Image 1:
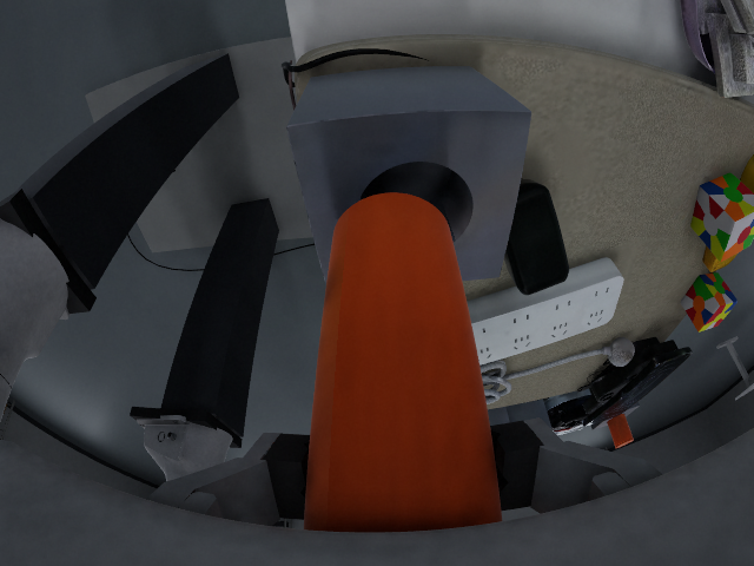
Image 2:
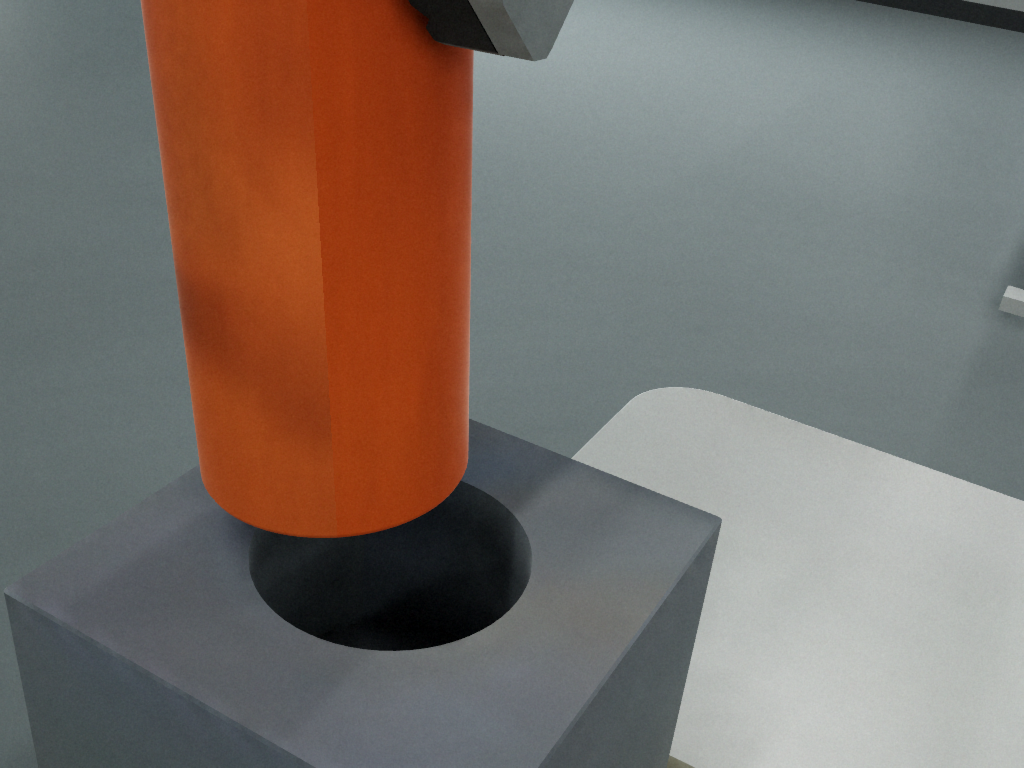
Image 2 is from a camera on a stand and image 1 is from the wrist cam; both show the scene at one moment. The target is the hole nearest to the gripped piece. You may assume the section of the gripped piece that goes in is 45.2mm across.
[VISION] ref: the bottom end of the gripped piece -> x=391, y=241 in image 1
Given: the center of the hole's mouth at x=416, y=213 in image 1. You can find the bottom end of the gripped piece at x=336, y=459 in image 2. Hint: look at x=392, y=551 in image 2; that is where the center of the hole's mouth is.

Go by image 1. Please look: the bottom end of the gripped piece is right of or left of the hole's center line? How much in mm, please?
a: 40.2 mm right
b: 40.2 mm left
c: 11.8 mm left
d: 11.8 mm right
c
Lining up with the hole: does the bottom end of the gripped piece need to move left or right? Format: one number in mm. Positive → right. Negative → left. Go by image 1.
11.8
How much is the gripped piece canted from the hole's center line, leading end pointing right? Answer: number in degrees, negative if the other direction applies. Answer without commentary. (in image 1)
4
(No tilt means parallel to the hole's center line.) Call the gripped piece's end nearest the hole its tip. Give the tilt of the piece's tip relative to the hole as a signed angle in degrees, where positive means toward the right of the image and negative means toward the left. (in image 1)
+4°
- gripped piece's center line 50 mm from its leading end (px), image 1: x=397, y=355
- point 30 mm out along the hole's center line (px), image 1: x=428, y=262
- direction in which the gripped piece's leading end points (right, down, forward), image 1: [0.00, -0.74, 0.68]
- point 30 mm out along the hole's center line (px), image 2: x=399, y=406
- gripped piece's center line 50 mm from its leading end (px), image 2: x=321, y=180
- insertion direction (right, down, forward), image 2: [-0.09, 0.86, 0.51]
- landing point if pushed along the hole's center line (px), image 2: x=335, y=528
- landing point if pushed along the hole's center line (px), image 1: x=388, y=218
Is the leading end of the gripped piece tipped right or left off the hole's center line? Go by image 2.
right
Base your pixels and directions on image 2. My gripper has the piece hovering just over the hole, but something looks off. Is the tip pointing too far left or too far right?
Too far right.
